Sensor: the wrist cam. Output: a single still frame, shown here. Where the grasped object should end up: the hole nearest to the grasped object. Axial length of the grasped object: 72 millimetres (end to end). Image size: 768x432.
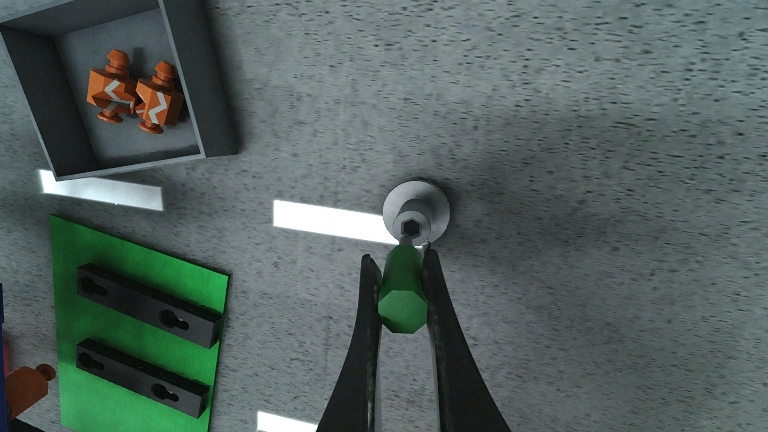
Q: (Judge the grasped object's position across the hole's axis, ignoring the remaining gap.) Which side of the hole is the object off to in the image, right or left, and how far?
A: Left, 1 mm
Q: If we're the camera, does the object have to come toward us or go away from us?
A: toward us
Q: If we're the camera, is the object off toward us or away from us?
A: away from us
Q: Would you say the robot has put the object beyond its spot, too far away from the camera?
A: Yes
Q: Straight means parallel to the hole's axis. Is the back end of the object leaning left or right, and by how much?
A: Right, 5°
